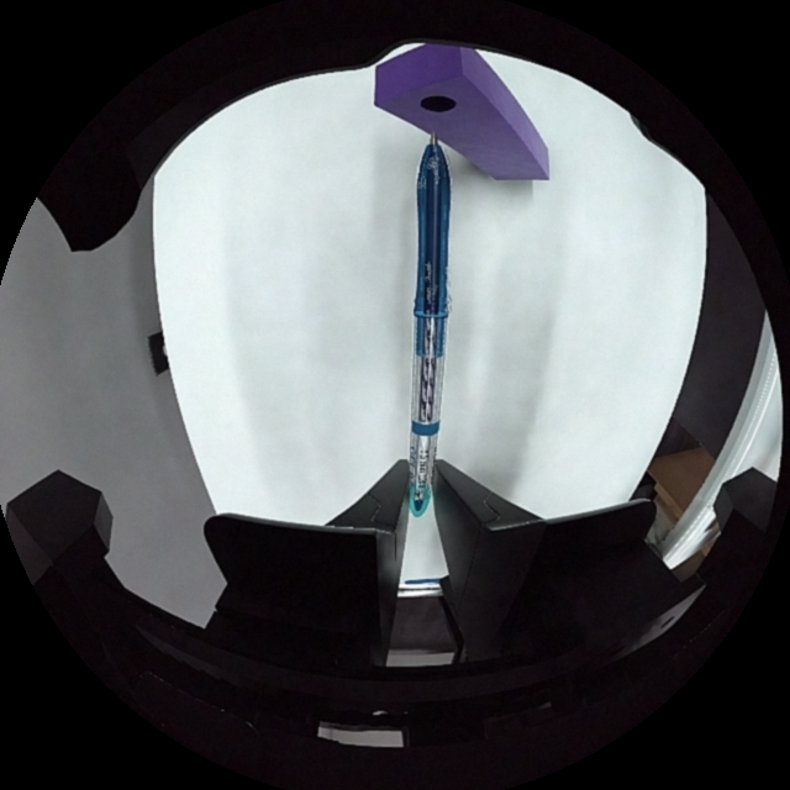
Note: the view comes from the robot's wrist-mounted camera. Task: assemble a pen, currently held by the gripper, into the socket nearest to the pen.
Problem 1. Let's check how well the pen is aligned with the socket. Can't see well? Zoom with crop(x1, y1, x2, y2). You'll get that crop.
crop(320, 50, 530, 260)
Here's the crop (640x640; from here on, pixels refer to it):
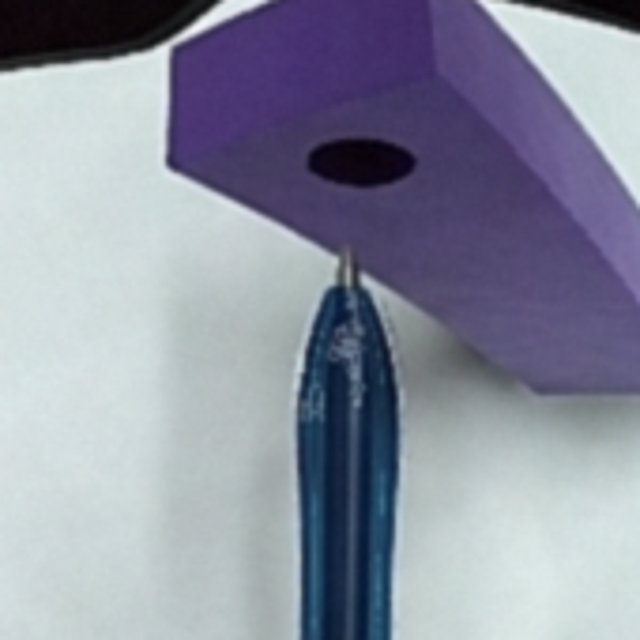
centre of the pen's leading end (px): x=347, y=243
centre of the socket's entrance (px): x=362, y=164
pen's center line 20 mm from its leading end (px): x=348, y=432
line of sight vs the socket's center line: 56.7°
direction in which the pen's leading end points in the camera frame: [0.00, -0.89, -0.45]
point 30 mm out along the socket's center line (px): x=365, y=416
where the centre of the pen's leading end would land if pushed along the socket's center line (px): x=344, y=141
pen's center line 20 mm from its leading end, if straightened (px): x=347, y=431
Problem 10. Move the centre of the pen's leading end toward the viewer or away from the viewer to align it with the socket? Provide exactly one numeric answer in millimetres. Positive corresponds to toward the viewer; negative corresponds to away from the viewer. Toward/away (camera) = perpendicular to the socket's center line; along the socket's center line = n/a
-4.5
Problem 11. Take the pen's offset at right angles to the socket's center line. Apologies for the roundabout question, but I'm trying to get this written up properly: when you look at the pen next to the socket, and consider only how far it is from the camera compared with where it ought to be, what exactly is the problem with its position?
It's too close to the camera
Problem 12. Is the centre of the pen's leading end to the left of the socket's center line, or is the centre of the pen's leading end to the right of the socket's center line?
left
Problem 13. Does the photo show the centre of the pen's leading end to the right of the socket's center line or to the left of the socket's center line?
left
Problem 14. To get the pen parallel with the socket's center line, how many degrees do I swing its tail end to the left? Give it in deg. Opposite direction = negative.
0.1
